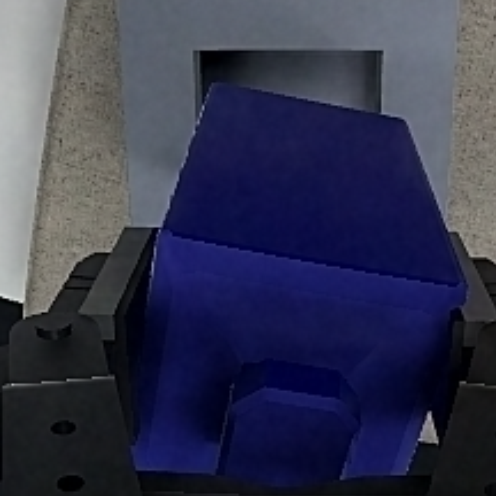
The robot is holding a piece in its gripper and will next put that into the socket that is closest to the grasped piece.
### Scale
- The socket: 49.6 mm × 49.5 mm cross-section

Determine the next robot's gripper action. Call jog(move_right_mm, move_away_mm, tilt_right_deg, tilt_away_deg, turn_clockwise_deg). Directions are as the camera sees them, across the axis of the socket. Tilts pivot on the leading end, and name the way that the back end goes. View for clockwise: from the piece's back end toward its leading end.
jog(-0.7, -0.3, 0, 0, -12)
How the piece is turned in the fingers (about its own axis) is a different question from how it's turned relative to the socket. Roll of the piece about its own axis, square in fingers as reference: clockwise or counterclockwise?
clockwise
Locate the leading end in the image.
(290, 190)
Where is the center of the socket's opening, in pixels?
(288, 139)
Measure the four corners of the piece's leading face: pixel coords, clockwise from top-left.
(211, 79), (407, 118), (362, 290), (180, 256)
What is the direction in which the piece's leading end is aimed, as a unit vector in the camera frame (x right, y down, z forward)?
[0.00, -0.29, 0.96]
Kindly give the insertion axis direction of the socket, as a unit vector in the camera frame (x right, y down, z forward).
[-0.01, -0.29, 0.96]
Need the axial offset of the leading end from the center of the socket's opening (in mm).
35 mm
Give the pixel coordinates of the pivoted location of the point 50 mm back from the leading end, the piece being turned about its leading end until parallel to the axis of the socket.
(290, 299)
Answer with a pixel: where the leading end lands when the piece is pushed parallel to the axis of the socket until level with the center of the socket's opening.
(290, 140)
